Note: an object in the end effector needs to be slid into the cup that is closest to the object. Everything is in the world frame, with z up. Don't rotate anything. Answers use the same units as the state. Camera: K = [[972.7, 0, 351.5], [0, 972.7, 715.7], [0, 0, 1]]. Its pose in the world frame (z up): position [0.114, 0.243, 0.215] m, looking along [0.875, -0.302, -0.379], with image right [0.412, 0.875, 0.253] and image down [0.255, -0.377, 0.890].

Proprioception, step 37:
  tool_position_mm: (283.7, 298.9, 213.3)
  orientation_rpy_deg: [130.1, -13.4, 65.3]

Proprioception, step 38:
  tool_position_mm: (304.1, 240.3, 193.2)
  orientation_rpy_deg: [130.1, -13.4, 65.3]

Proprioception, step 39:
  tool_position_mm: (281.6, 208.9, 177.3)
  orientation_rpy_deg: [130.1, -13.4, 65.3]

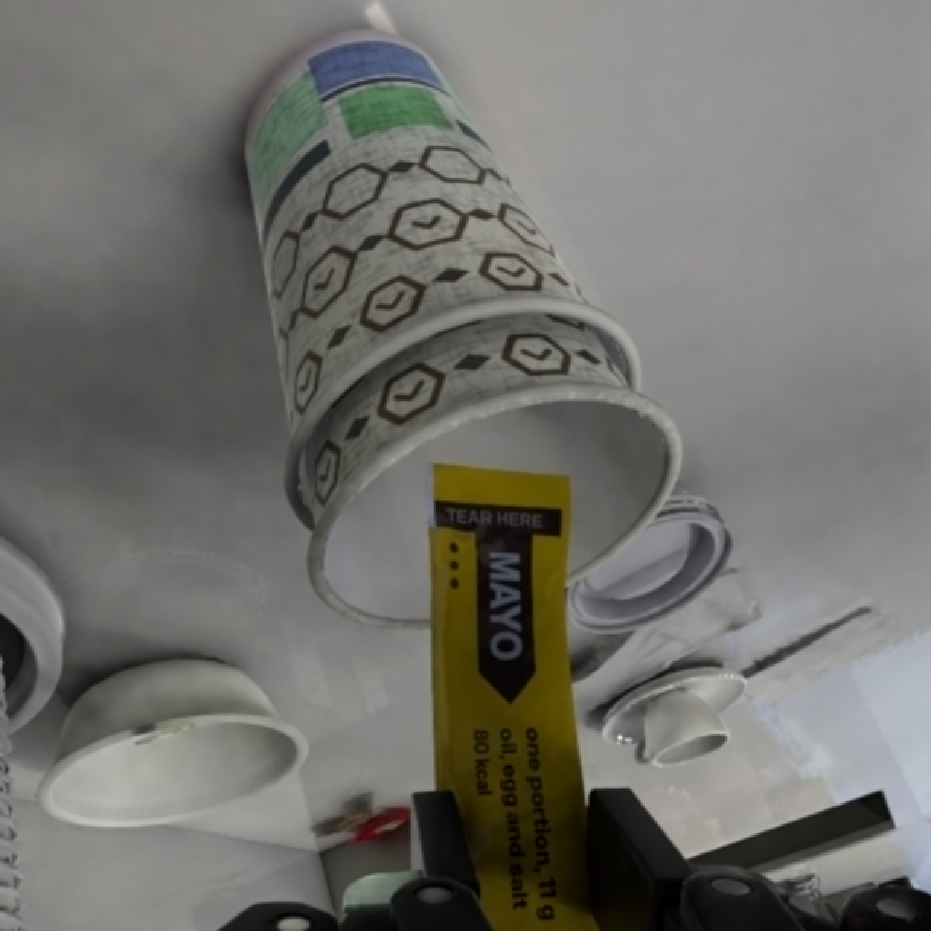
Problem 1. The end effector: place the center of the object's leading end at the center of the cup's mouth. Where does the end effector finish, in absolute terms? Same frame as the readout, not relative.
(313.6, 200.2, 171.3)

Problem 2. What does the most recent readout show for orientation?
[130.1, -13.4, 65.3]

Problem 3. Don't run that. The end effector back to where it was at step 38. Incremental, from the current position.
(22.5, 31.4, 15.9)
